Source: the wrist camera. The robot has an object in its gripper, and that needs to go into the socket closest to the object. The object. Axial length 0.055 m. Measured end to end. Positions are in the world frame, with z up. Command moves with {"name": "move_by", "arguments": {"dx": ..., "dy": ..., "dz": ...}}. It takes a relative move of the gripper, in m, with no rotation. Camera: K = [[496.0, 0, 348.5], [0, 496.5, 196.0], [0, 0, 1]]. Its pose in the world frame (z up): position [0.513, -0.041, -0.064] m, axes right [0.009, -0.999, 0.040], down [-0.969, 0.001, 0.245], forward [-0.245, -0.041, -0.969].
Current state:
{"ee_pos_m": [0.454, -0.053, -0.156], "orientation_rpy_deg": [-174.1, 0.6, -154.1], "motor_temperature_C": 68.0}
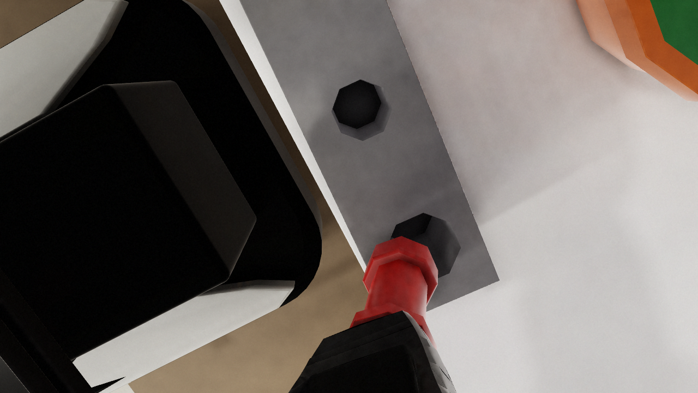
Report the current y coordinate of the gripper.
-0.053
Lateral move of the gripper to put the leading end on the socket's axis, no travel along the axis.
{"name": "move_by", "arguments": {"dx": 0.002, "dy": -0.008, "dz": 0.000}}
